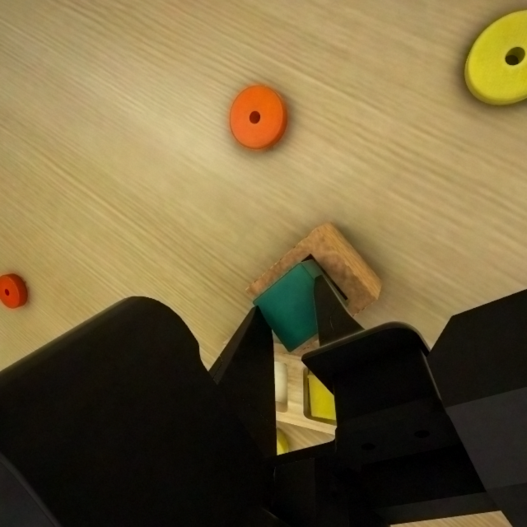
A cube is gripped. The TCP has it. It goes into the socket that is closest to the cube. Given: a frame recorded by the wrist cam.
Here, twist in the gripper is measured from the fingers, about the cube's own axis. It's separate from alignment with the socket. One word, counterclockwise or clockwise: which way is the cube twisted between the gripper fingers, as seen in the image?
counterclockwise
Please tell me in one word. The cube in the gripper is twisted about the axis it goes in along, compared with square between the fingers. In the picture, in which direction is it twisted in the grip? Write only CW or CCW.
CCW
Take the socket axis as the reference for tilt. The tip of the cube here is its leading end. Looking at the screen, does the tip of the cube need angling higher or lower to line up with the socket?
Higher
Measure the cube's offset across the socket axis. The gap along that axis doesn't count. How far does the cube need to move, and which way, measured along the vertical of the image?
1 mm toward the top
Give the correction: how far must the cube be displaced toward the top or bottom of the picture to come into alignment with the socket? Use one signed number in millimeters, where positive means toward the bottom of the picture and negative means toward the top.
-1 mm
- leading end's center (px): (307, 299)
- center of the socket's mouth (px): (306, 295)
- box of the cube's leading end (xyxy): [268, 258, 350, 339]
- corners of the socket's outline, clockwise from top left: (265, 289), (310, 252), (350, 301), (302, 335)
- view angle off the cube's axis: 19°
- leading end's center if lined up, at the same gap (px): (304, 296)
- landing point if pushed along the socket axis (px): (308, 298)
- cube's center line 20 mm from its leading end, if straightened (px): (296, 311)
